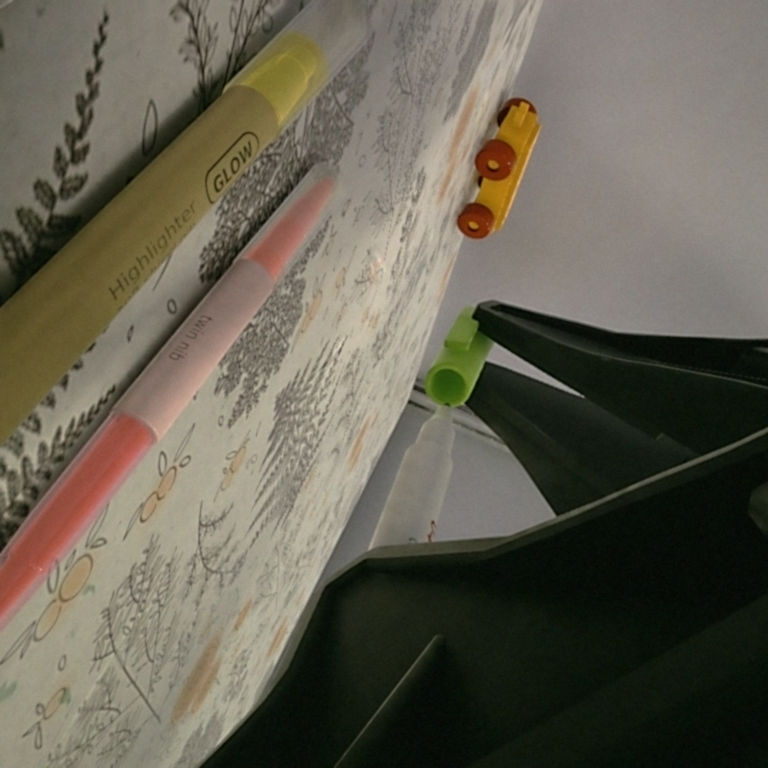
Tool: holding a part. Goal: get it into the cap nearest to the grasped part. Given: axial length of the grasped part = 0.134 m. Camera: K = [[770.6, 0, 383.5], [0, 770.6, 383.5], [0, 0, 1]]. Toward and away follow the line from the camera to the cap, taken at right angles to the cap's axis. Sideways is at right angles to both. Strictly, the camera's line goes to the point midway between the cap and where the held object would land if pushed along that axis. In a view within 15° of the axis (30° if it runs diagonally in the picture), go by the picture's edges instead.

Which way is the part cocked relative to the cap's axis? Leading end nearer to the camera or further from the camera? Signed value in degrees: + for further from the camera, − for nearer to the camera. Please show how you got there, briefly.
If it were straight, the part would be seen about 25° from end-on
It's seen about 32° from end-on
Its tail end leans 32 - 25 = 7° further from the camera, so its leading end points nearer to the camera
So: -7
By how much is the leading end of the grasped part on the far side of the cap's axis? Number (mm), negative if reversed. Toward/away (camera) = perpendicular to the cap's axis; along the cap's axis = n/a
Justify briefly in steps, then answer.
Leading end at (447, 403), cap at (447, 385)
Gap along the axis ≈ 2.8 mm
Pushed straight in, it lands at (449, 399)
Its miss has a component of 11.2 px further from the camera
Scale that way ≈ 3.9 px/mm
Offset = 11.2 / 3.9 = 2.9 mm
So: 2.9
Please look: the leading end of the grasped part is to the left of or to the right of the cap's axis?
right
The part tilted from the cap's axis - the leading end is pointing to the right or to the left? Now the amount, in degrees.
left, 4 degrees
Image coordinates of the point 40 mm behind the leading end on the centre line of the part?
(411, 511)
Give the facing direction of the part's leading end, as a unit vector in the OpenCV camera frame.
[0.24, -0.48, 0.84]
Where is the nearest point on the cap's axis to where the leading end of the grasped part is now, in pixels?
(445, 389)
